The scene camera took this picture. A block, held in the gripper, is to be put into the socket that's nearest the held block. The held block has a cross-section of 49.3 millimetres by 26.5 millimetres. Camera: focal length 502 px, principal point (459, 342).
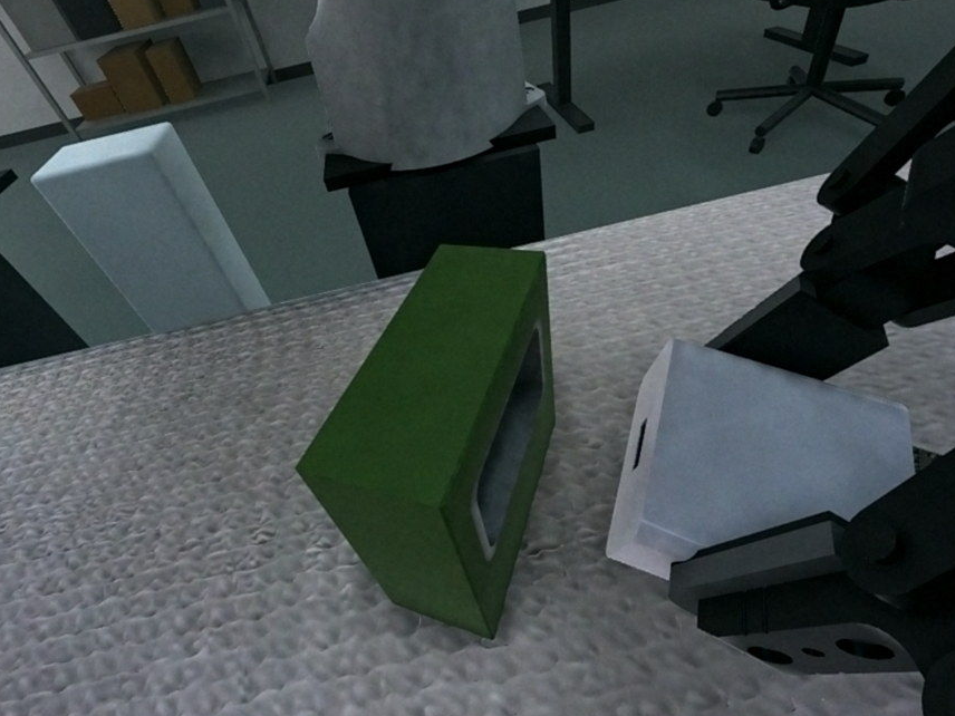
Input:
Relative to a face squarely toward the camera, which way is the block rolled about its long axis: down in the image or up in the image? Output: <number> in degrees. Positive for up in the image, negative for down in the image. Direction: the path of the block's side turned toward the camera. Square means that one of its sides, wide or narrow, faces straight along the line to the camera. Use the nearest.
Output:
25
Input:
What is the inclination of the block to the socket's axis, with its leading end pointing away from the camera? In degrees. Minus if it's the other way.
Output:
-12
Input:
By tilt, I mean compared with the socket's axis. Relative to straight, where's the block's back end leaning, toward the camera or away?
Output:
It's leaning away from the camera.
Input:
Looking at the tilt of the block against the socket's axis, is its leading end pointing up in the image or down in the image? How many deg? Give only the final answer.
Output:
Up, 8 degrees
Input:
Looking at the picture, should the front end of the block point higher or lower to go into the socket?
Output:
lower
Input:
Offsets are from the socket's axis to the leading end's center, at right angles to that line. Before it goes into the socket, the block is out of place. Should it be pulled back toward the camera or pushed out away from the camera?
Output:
Pushed out
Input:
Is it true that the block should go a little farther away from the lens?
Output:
Yes
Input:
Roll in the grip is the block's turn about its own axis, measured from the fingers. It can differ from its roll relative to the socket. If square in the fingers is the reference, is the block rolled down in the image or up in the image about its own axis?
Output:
Down
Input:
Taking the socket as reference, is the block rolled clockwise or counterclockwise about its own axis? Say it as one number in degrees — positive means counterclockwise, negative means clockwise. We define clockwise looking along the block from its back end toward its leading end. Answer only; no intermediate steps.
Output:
10
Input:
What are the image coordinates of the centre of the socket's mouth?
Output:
(516, 431)
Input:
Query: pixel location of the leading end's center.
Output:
(639, 444)
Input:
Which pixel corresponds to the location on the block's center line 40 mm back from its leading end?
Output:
(823, 505)
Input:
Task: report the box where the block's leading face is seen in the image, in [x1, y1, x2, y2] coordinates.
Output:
[603, 329, 675, 559]
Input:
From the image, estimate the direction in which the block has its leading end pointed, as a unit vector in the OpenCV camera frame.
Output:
[-0.94, -0.30, 0.19]
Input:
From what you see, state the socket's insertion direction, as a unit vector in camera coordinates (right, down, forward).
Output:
[-0.92, -0.13, 0.36]
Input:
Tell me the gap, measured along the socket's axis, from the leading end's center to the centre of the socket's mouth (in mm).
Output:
30.1 mm
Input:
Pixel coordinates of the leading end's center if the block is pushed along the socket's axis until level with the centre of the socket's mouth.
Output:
(515, 419)
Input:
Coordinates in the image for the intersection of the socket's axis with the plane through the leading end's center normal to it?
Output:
(638, 456)
